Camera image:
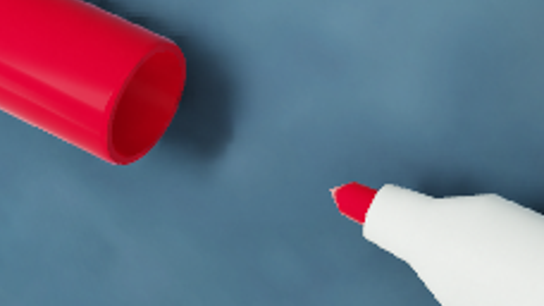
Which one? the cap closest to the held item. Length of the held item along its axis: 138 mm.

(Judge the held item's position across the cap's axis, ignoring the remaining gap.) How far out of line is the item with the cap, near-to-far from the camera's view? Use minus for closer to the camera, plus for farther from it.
-2 mm

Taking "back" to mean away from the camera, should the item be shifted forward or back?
back
